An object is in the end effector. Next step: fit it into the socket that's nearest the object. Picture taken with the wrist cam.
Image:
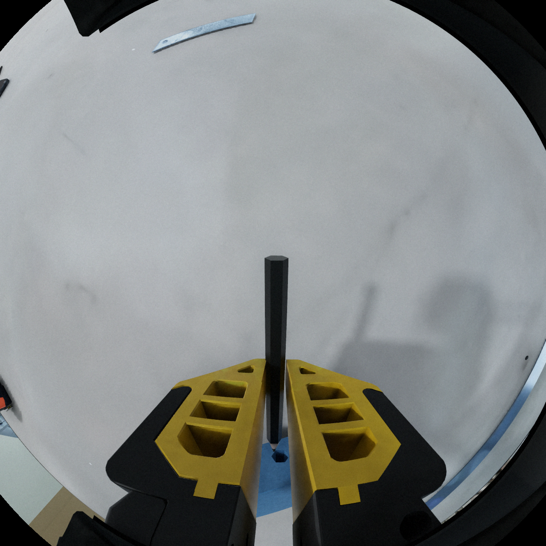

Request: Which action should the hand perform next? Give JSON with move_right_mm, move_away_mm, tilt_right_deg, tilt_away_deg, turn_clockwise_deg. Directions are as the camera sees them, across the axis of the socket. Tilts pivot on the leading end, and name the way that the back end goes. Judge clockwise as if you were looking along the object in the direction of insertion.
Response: {"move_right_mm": 3.6, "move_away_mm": 2.3, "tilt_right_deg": -1, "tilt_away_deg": 0, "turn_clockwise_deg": 0}
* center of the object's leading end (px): (273, 450)
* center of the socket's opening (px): (280, 456)
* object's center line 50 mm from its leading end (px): (274, 390)
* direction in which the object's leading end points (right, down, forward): [-0.01, 0.95, 0.30]
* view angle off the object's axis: 31°
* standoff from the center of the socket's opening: 10.2 mm
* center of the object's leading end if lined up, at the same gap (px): (280, 447)
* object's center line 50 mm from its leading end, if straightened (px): (273, 389)
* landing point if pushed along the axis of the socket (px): (274, 459)
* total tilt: 1°
